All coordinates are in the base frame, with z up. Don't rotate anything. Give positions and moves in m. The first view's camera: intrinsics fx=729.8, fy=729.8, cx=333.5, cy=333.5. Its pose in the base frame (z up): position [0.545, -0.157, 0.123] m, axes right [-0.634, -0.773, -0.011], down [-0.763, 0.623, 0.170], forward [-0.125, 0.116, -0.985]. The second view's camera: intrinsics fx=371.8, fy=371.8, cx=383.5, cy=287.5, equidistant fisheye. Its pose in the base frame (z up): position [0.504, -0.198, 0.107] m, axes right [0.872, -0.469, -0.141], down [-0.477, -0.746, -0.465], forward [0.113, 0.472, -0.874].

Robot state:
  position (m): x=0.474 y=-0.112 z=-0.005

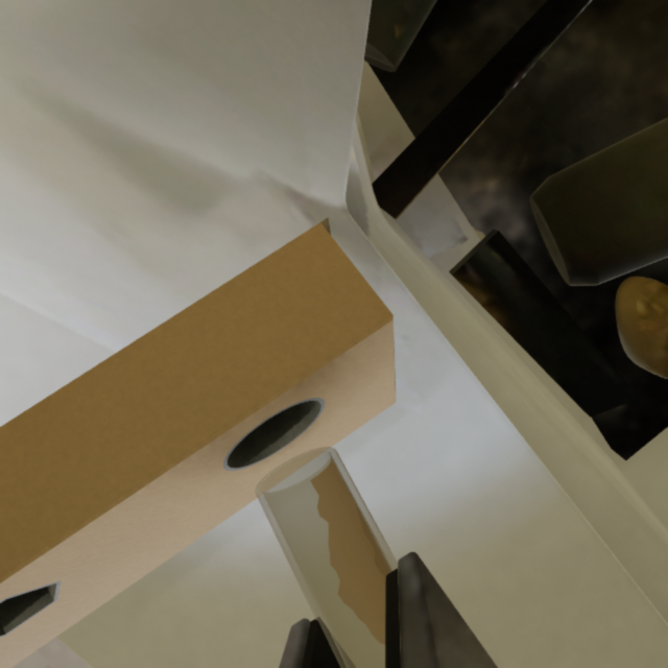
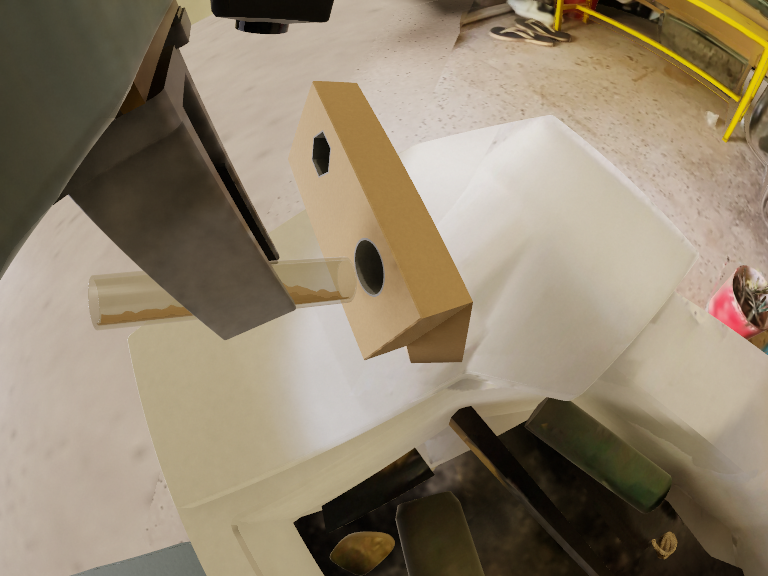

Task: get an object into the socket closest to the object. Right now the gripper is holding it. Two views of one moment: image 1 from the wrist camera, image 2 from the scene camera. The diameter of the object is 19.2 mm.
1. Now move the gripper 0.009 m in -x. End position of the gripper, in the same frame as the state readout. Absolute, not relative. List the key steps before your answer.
Now at x=0.474 y=-0.112 z=-0.005
Move by x=-0.009 y=0.000 z=0.000
x: 0.474 - 0.009 = 0.465
y: -0.112 + 0.000 = -0.112
z: -0.005 + 0.000 = -0.005
So: x=0.465 y=-0.112 z=-0.005
